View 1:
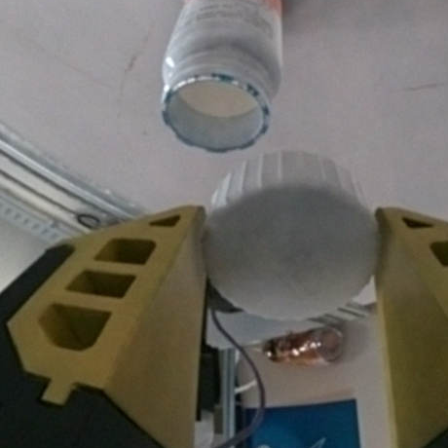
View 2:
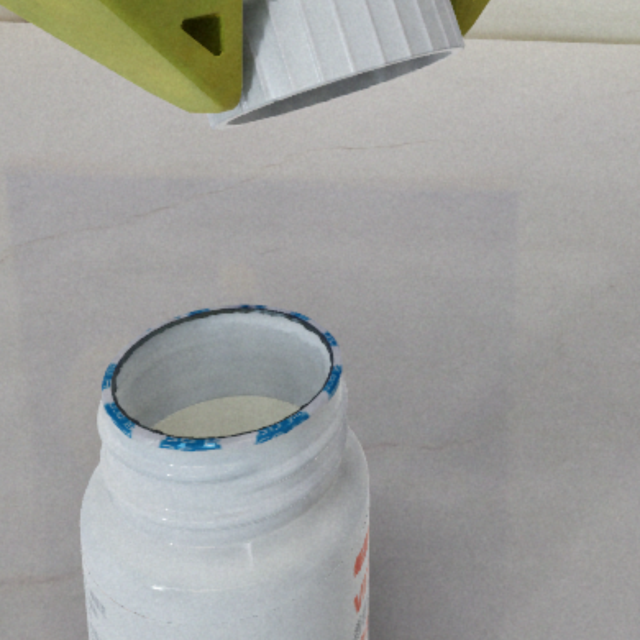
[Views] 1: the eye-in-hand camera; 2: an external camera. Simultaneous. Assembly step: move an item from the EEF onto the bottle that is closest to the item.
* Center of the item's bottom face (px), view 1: (289, 224)
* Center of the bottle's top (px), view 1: (215, 118)
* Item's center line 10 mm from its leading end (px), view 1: (290, 247)
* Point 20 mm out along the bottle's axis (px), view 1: (208, 167)
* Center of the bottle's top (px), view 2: (225, 365)
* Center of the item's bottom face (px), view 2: (341, 89)
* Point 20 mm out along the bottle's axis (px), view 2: (220, 243)
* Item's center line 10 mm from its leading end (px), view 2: (322, 30)
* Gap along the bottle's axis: 39 mm
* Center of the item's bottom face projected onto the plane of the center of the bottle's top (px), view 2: (342, 307)
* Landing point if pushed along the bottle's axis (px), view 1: (286, 117)
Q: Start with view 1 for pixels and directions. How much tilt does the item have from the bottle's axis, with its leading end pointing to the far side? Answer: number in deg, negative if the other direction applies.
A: 27.0
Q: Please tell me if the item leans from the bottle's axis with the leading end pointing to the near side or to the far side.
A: Far side
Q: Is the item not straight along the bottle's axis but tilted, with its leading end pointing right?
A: Yes
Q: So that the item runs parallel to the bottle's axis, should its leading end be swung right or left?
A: Left
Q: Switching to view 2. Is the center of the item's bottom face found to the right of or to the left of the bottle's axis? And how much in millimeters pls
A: 19 mm right
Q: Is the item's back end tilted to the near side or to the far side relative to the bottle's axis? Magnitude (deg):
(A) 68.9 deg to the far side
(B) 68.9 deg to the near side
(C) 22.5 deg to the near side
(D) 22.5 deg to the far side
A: D
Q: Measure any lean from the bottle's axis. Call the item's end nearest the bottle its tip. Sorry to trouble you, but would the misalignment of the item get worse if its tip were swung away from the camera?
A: No
